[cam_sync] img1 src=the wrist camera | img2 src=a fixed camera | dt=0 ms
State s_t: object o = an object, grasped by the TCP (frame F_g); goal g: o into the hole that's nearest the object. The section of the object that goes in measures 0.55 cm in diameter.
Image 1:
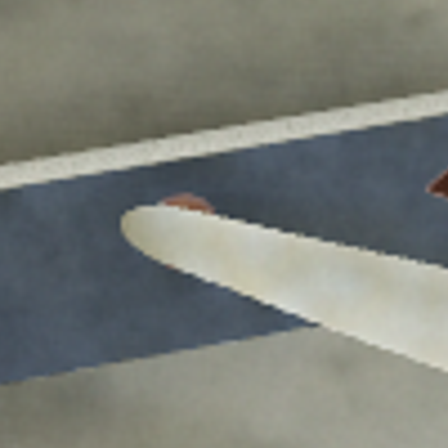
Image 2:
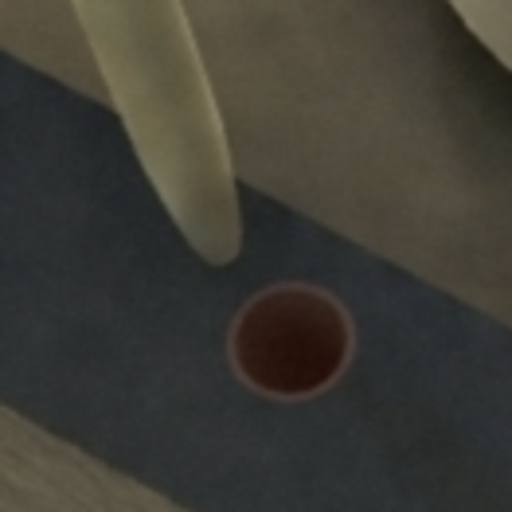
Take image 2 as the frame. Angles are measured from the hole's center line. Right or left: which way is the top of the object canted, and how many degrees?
Left, 2 degrees
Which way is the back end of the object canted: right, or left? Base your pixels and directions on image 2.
It's canted left.
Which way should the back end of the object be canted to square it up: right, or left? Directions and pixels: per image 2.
It should be canted right.
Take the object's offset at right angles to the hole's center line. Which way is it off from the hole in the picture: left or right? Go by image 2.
Left
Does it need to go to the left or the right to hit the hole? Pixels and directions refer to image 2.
right
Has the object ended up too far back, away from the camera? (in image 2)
Yes
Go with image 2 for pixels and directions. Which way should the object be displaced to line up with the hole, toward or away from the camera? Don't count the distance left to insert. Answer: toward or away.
toward
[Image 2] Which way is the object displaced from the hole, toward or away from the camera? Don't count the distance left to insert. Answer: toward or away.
away
